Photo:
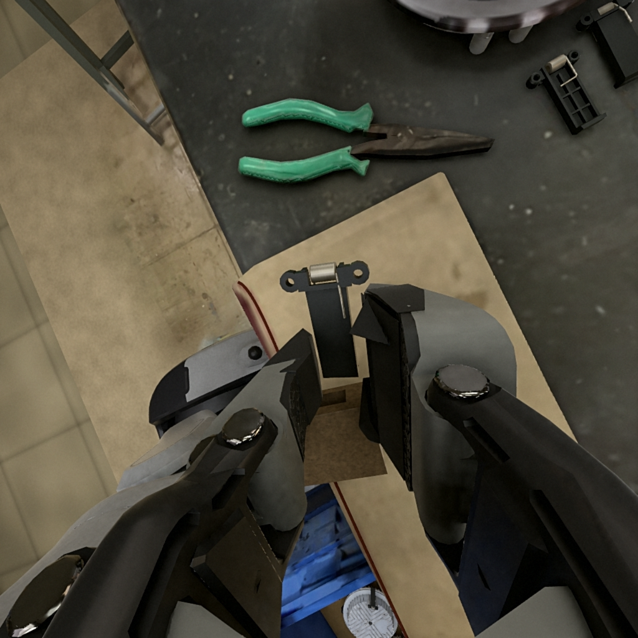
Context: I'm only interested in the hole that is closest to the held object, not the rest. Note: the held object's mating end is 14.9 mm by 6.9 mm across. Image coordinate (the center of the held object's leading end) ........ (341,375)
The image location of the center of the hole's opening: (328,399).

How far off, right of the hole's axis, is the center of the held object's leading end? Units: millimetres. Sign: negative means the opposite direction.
9.2
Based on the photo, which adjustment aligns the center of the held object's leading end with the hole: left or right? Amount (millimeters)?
Left, 9.2 mm
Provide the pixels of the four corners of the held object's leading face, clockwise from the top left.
(326,370), (359,369), (359,379), (323,380)
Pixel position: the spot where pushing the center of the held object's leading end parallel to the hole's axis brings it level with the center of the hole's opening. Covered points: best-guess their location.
(350,402)
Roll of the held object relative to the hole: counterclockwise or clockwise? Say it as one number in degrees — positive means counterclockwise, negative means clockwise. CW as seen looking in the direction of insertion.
-8
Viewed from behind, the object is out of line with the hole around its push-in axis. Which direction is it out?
Clockwise
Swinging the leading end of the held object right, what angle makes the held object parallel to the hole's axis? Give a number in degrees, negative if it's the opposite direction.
6
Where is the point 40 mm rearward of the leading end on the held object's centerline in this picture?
(326,287)
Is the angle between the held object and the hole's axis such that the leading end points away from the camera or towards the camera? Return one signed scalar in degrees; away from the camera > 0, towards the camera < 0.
5
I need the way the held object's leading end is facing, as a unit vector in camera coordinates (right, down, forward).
[0.18, 0.89, 0.41]
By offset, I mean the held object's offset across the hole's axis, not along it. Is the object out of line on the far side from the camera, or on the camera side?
On the camera side, 7.6 mm.
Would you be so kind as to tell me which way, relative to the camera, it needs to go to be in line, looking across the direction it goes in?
Away from the camera
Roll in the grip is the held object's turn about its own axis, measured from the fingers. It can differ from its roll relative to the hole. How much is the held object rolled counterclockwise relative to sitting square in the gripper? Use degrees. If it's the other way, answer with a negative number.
-9
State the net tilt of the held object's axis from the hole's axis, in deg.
8°
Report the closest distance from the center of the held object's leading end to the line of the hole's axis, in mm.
11.9 mm
